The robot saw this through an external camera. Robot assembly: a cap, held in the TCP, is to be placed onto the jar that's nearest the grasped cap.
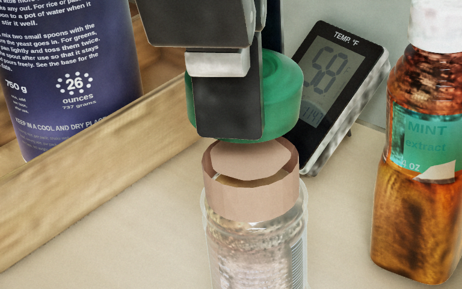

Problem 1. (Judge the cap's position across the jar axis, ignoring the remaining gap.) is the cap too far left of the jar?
yes
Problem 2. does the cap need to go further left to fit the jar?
no
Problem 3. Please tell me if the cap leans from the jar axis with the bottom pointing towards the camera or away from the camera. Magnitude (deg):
0°
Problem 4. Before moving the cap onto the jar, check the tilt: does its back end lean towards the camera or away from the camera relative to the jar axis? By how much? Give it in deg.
0°
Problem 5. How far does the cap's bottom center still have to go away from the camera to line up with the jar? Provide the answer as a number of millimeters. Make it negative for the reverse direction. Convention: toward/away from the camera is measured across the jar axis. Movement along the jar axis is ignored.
-5.9
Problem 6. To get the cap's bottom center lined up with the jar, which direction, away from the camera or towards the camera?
Towards
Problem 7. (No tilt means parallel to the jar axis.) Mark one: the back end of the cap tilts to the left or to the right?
right
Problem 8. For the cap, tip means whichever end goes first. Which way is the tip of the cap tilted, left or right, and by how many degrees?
Left, 5 degrees
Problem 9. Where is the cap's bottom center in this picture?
[243, 112]
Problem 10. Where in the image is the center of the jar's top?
[249, 154]
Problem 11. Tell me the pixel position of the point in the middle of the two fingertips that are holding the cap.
[243, 102]
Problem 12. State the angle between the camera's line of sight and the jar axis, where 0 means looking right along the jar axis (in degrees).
54
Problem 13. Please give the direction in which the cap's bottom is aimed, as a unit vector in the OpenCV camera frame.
[-0.01, 0.82, 0.57]
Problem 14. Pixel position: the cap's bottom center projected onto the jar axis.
[246, 120]
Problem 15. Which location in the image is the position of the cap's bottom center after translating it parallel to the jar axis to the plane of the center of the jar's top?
[245, 145]
